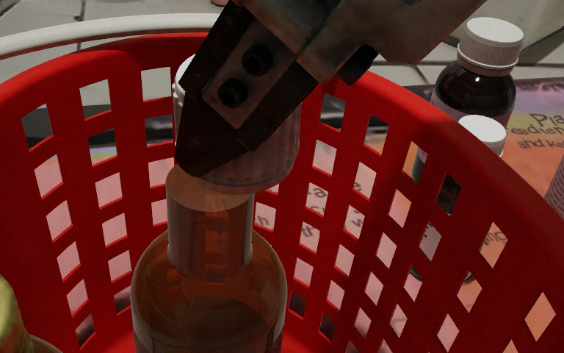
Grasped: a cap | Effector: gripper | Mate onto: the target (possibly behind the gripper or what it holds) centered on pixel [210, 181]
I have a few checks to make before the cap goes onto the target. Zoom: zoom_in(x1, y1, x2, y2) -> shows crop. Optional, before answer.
zoom_in(90, 30, 360, 300)
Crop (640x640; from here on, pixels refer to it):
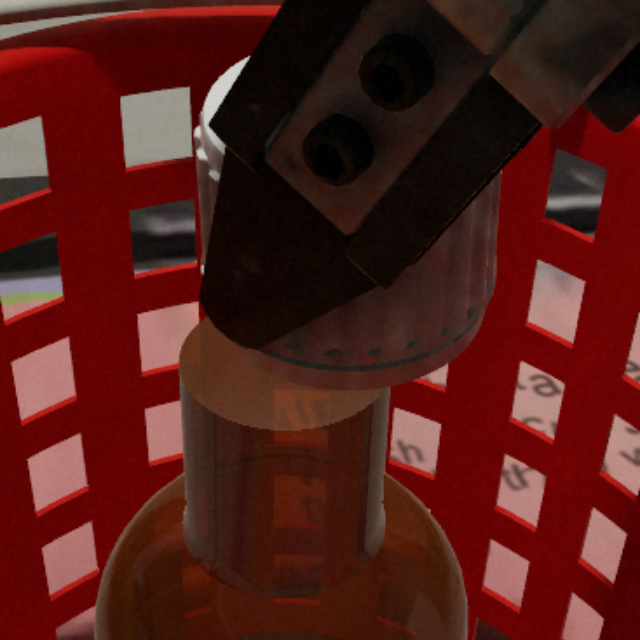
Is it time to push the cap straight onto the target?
Not yet. Tilt the cap's upper end 2° right and 3° away from the camera, pivoting on its leading end. Move the cap 0.70 cm left and 0.41 cm towards the camera. Then guide it straight on.
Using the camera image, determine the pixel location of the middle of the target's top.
(286, 358)
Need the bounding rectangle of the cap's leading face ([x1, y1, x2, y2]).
[212, 218, 486, 393]
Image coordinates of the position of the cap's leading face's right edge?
(485, 300)
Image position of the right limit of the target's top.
(393, 362)
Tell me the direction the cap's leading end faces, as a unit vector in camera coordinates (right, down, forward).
[-0.05, 0.74, 0.67]
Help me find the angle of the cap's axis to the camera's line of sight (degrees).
50°
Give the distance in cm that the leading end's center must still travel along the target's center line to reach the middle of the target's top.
0.56 cm
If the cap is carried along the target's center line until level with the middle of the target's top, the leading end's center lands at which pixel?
(348, 338)
